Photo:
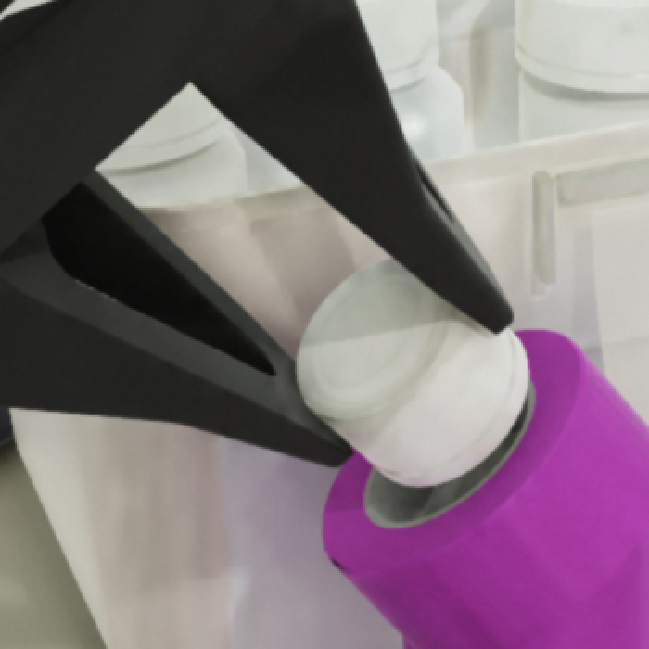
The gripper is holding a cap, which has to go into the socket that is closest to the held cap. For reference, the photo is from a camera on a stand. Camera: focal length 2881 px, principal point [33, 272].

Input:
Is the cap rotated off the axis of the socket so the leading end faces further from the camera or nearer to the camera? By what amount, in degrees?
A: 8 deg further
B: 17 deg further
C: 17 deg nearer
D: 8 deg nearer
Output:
B
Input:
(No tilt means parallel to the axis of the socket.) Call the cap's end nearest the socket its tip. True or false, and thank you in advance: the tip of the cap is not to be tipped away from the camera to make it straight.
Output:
True
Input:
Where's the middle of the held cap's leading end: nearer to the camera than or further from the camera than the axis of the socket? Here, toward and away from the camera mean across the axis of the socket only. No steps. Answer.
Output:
nearer
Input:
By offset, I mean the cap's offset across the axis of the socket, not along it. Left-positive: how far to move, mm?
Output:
4.0 mm
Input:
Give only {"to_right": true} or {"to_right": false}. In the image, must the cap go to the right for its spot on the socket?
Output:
{"to_right": false}
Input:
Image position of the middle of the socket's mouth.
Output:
[448, 447]
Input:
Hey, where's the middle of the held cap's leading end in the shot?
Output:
[446, 401]
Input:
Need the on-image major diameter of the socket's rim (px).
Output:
197
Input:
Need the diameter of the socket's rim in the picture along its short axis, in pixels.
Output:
91
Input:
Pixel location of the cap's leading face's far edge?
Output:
[400, 356]
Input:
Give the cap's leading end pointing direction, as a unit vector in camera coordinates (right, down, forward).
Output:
[0.63, 0.51, 0.58]
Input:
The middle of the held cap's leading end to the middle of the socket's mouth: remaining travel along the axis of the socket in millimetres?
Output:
6.5 mm
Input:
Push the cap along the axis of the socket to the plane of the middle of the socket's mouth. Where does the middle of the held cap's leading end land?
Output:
[475, 433]
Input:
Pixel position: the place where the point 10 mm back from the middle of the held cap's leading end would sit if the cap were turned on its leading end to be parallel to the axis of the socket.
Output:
[401, 352]
